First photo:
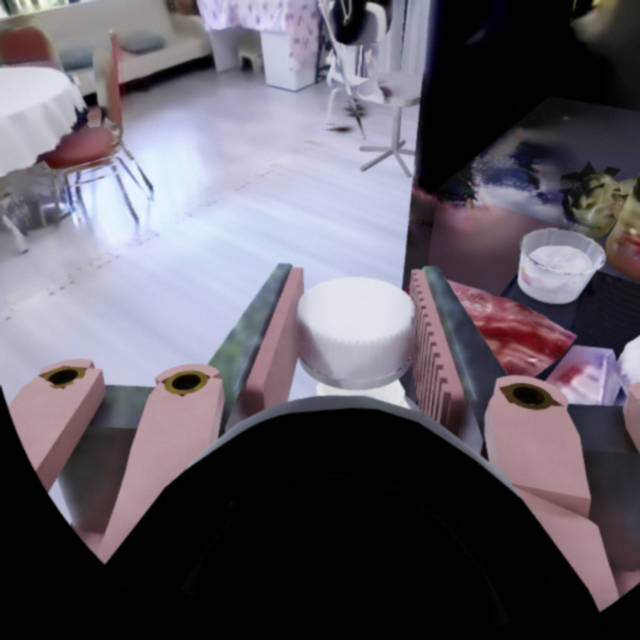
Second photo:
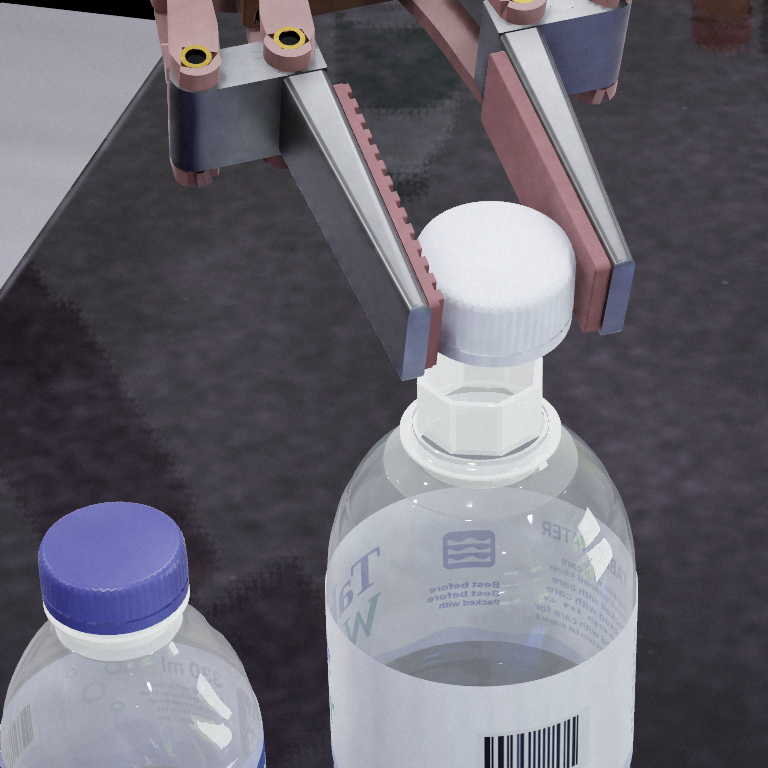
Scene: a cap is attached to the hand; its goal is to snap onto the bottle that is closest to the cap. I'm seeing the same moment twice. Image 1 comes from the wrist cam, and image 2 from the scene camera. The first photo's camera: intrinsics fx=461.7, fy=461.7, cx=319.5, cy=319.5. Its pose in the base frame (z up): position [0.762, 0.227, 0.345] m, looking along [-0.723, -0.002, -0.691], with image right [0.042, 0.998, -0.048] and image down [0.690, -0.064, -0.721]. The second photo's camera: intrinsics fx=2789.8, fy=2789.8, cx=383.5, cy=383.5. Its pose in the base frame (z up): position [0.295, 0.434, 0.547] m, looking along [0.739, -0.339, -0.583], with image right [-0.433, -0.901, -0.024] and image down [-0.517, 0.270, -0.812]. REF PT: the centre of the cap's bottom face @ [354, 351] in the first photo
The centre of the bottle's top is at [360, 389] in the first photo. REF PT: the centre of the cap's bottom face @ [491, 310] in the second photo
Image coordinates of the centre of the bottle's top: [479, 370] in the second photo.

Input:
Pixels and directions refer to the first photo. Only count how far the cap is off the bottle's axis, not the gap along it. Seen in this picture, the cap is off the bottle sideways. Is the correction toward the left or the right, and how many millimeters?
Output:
Toward the right, 1.7 mm
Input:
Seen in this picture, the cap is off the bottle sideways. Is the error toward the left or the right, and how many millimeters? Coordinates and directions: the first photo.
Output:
Toward the left, 1.7 mm
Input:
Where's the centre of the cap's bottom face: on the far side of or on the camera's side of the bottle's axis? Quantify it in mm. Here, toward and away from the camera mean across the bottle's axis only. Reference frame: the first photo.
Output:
Far side, 1.6 mm
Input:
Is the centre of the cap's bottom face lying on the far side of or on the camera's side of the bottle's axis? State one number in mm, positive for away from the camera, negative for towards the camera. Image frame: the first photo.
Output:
1.6
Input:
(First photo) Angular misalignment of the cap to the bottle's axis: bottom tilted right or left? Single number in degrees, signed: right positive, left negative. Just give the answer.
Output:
-1
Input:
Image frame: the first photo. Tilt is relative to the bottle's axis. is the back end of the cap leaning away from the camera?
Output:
yes
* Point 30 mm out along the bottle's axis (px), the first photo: [361, 312]
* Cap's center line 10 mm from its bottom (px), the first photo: [355, 320]
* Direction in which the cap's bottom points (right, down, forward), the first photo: [0.02, 0.83, 0.56]
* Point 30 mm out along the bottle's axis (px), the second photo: [479, 237]
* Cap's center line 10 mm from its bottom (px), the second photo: [493, 271]
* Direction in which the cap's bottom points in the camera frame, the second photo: [-0.02, 0.71, 0.71]
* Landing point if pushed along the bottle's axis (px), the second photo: [491, 372]
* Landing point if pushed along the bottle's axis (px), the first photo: [354, 384]
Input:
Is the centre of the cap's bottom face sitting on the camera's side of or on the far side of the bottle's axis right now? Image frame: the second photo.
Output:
Camera's side
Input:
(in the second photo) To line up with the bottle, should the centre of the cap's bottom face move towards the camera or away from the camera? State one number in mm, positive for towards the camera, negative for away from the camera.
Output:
-0.9
